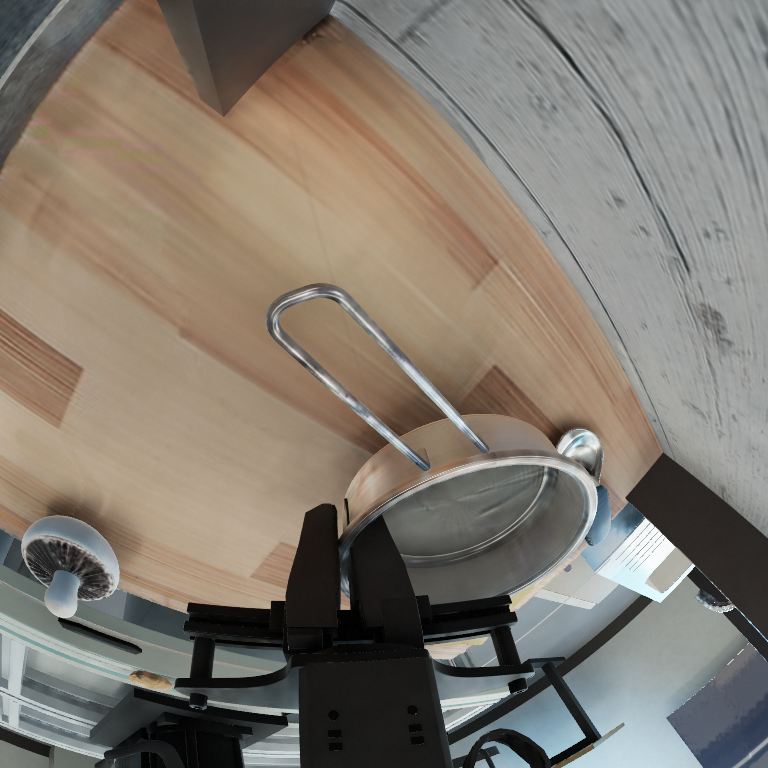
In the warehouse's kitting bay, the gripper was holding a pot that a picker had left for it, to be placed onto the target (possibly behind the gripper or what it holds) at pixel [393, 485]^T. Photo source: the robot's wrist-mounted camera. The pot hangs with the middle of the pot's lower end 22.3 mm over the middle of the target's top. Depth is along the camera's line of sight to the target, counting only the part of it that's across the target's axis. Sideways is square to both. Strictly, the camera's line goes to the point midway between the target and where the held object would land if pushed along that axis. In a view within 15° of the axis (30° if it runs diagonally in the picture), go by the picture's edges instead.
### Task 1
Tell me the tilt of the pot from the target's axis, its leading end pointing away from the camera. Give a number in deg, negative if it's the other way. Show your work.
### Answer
If it were straight, the pot would be seen about 50° from end-on
It's seen about 52° from end-on
Its tail end leans 52 - 50 = 2° further from the camera, so its leading end points nearer to the camera
=> -2
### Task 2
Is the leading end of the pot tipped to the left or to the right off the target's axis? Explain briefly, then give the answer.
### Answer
Leading end at (453, 498)
30 mm back along its center line: (474, 560)
If it were straight, that would be at (489, 552)
The difference has a component of 16.3 px to the left
At about 2.88 px/mm, that's 16.3 / 2.88 = 5.7 mm
Its tail end leans asin(5.7 / 30) = 11° that way, so its leading end points to the right
=> right
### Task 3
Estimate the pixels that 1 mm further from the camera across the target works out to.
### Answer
1.6
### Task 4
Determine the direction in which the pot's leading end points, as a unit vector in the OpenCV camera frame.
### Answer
[-0.14, -0.53, 0.84]
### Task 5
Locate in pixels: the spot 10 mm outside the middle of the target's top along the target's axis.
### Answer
(400, 500)
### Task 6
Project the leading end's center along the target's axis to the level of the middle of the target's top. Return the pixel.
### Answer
(431, 466)
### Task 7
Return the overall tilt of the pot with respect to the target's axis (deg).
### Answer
11
